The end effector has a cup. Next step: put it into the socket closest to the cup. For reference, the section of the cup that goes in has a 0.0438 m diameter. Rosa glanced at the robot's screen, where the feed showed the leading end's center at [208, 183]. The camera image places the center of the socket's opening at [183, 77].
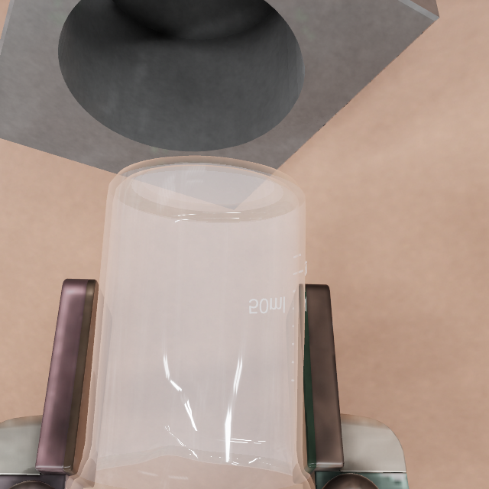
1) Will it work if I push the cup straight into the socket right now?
No. Tilt the cup's rear end 17° towards the camera, pivoting on its leading end. Shift the cup 6.6 mm left and 20.4 mm towards the camera. Then slide it straight in.
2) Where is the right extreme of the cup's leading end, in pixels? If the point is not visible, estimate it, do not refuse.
[299, 190]
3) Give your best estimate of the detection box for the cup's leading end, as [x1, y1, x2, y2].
[115, 150, 300, 208]
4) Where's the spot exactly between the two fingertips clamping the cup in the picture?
[200, 299]
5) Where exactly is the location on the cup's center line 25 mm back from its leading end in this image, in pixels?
[202, 295]
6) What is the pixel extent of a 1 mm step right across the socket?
5.0
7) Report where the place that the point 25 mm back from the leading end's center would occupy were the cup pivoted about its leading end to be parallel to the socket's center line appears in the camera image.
[203, 286]
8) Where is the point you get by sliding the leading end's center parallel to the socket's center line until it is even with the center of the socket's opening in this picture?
[210, 143]
